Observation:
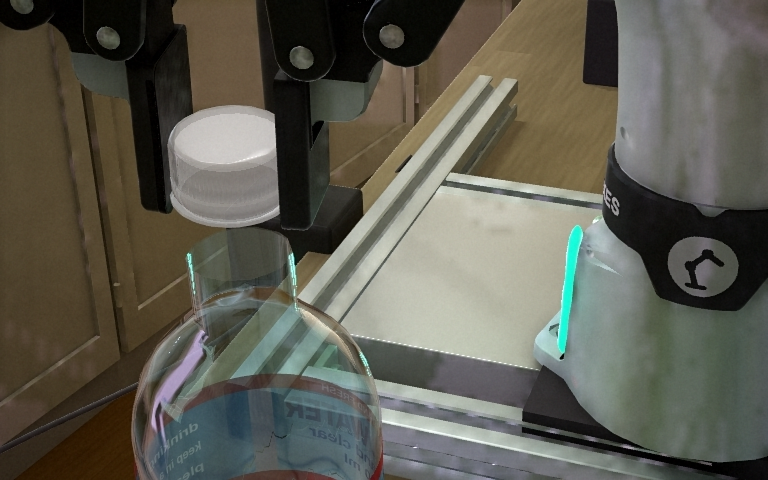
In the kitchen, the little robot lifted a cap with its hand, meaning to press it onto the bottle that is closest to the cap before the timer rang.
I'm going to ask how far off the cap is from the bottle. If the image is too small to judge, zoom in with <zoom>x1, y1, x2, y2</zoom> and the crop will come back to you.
<zoom>110, 90, 350, 330</zoom>
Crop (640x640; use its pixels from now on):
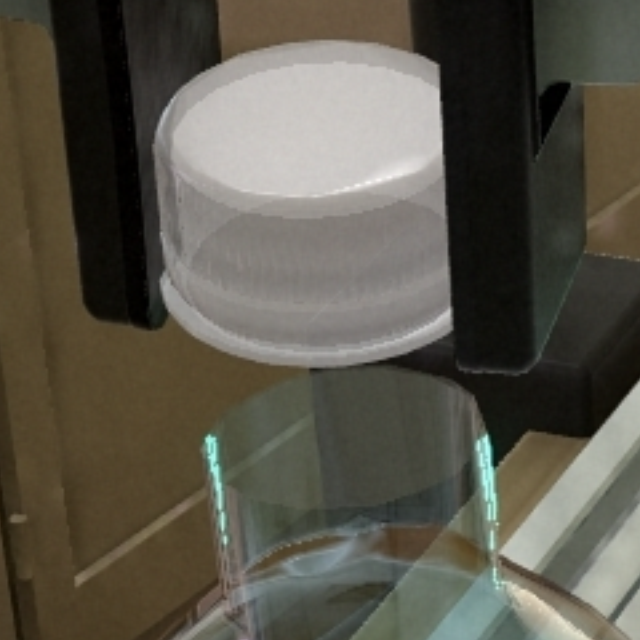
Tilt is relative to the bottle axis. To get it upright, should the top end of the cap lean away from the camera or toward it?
away
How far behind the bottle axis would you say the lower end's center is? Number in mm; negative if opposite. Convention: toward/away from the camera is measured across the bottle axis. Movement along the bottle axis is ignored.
-0.1
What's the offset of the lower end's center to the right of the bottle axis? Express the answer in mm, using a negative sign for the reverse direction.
0.2
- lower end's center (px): [330, 268]
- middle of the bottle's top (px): [345, 434]
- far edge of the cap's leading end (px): [321, 178]
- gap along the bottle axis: 16.2 mm
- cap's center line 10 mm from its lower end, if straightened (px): [319, 161]
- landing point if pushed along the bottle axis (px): [347, 434]
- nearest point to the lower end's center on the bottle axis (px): [328, 268]
